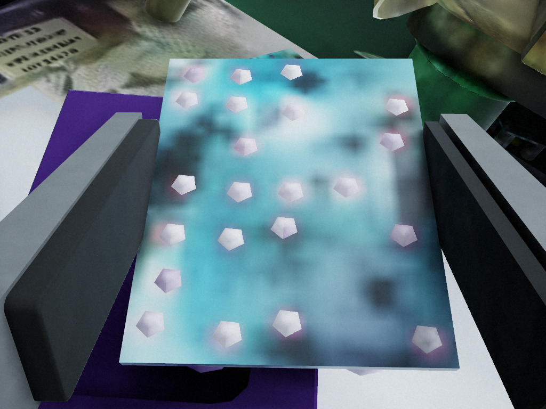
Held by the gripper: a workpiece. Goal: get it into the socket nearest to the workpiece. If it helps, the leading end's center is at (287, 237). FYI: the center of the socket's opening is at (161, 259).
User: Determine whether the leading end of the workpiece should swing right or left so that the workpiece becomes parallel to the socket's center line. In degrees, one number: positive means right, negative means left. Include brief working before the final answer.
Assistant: Leading end at (287, 237)
10 mm back along its center line: (287, 209)
If it were straight, that would be at (290, 207)
The difference has a component of 4.1 px left
At about 6.2 px/mm, that's 4.1 / 6.2 = 0.7 mm
Its rear end leans asin(0.7 / 10) = 4° that way, so its leading end points right
So: -4
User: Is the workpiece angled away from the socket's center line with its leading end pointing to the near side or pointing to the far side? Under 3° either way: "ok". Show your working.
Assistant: Leading end at (287, 237)
10 mm back along its center line: (287, 209)
If it were straight, that would be at (290, 207)
The difference has a component of 1.6 px to the near side
At about 5.38 px/mm, that's 1.6 / 5.38 = 0.3 mm
Its rear end leans asin(0.3 / 10) = 2° that way, so its leading end points to the far side
So: ok
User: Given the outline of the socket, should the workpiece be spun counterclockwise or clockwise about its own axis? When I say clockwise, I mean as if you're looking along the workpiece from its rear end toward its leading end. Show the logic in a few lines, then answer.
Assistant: Across its leading end, its midline runs from (189, 235) to (385, 239)
Matched to the socket, that would run from (190, 232) to (385, 242)
So it's rolled about 2° counterclockwise
So: clockwise
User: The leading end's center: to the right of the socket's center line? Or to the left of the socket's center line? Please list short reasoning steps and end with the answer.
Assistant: Leading end at (287, 237), socket at (161, 259)
Gap along the axis ≈ 6.3 mm
Pushed straight in, it lands at (285, 253)
Its miss has a component of 123.1 px right
Scale that way ≈ 5.43 px/mm
Offset = 123.1 / 5.43 = 22.7 mm
So: right
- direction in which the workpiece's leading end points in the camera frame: [0.02, 0.50, 0.87]
